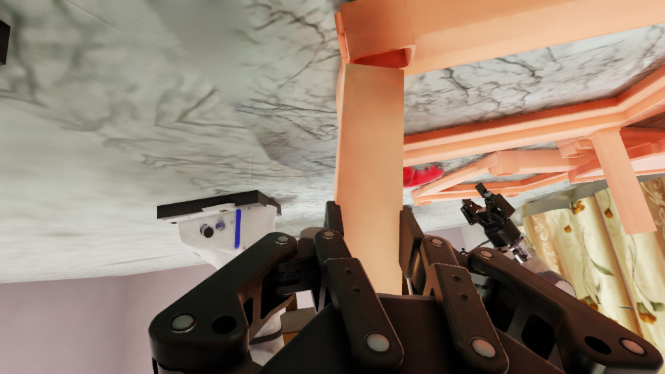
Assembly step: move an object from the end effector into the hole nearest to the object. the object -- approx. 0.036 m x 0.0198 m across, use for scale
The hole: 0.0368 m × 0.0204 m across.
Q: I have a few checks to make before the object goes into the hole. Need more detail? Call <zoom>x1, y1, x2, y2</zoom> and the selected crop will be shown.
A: <zoom>250, 0, 570, 320</zoom>
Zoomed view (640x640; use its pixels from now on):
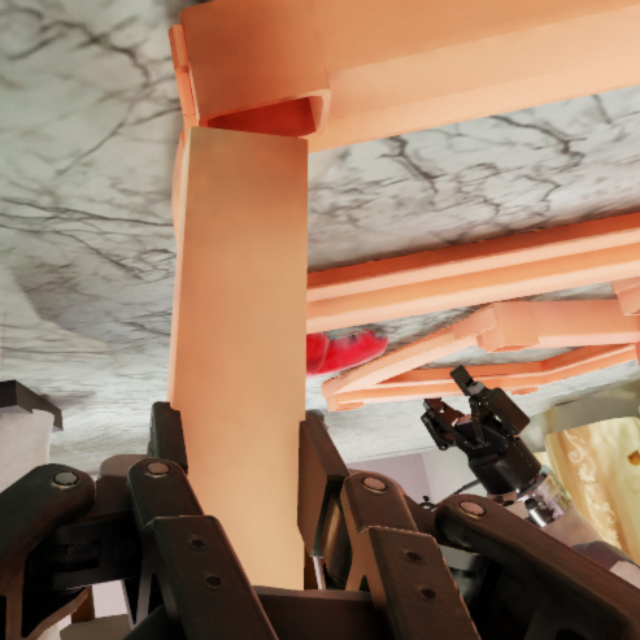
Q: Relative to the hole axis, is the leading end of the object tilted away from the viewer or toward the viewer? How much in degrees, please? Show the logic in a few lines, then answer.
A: If it were straight, the object would be seen about 58° from end-on
It's seen about 55° from end-on
Its back end leans 58 - 55 = 3° toward the viewer, so its leading end points away from the viewer
Answer: 3° away
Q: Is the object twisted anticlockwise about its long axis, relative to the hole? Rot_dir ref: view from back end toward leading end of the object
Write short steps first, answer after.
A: Across its leading end, its midline runs from (185, 145) to (300, 158)
Matched to the hole, that would run from (185, 154) to (303, 150)
So it's rolled about 14° clockwise
Answer: no
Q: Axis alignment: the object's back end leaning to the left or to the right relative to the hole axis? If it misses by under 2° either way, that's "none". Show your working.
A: Leading end at (243, 152)
50 mm back along its center line: (237, 303)
If it were straight, that would be at (272, 303)
The difference has a component of 33.9 px to the left
At about 3.5 px/mm, that's 33.9 / 3.5 = 9.7 mm
Its back end leans asin(9.7 / 50) = 11° that way, so its leading end points to the right
Answer: left
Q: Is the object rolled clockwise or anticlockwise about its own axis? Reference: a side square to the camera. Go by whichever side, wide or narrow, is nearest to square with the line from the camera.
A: clockwise
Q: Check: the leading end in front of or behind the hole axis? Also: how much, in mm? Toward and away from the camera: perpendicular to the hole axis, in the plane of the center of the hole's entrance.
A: 3.9 mm in front
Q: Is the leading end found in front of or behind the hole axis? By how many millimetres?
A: 3.9 mm in front
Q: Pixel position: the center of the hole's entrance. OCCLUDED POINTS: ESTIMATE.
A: (263, 126)
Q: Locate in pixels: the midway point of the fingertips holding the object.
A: (229, 437)
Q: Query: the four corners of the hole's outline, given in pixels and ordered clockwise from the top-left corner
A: (203, 118), (325, 92), (319, 132), (209, 156)
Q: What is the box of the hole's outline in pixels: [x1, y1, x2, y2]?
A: [203, 92, 325, 156]
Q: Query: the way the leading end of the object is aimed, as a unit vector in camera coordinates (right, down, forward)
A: [0.07, -0.96, 0.25]
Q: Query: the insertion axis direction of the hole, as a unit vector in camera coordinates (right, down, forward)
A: [-0.14, -0.96, 0.24]
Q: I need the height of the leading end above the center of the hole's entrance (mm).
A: 9.6
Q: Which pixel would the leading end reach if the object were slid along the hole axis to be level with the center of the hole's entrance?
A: (238, 125)
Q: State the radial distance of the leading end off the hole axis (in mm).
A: 8.6
